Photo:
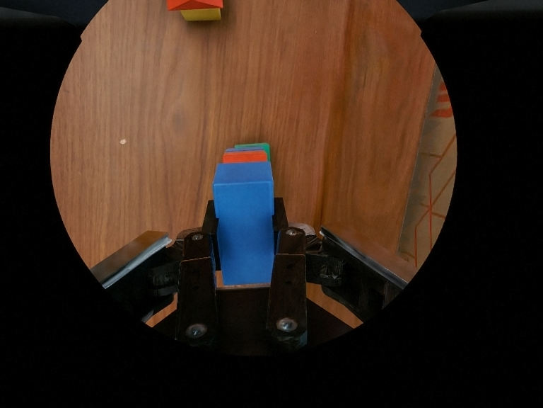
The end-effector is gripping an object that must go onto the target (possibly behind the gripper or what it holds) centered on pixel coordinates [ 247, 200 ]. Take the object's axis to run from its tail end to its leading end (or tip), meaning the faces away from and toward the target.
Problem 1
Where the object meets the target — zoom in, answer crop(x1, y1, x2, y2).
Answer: crop(160, 130, 340, 310)
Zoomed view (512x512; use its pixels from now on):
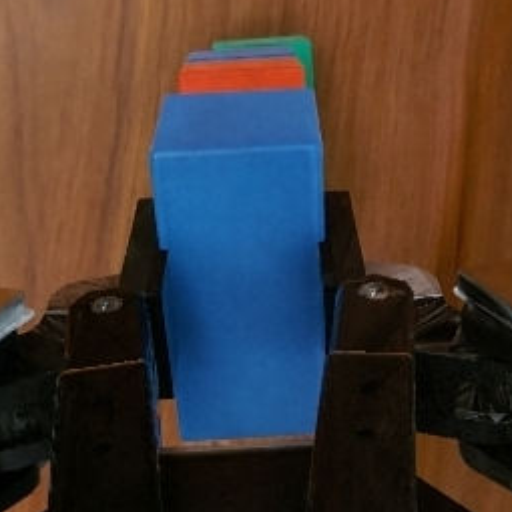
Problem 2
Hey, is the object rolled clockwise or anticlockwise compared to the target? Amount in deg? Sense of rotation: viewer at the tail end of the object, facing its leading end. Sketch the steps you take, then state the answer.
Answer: Across its leading end, its midline runs from (177, 233) to (317, 225)
Matched to the target, that would run from (177, 233) to (317, 225)
So it's rolled about 0°
Answer: 0°
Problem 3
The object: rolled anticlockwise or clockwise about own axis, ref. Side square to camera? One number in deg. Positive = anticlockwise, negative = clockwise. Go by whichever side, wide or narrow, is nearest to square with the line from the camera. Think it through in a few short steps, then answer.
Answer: Across its leading end, its midline runs from (177, 233) to (317, 225)
Square to the camera, that would run from (176, 228) to (317, 230)
So it's rolled about 4° anticlockwise
Answer: 4
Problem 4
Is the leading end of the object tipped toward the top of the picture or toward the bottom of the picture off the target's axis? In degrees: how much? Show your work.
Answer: Leading end at (247, 229)
20 mm back along its center line: (247, 278)
If it were straight, that would be at (248, 256)
The difference has a component of 23.3 px toward the bottom of the picture
At about 5.21 px/mm, that's 23.3 / 5.21 = 4.5 mm
Its tail end leans asin(4.5 / 20) = 13° that way, so its leading end points toward the top of the picture
Answer: Up, 13°
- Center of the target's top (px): (249, 198)
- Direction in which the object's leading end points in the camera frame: [-0.06, -0.44, 0.90]
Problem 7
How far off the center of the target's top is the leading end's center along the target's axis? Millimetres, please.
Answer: Can't tell exactly when looking along the axis: roughly 17 to 41 mm. A side view would settle it.
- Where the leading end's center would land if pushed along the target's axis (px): (246, 198)
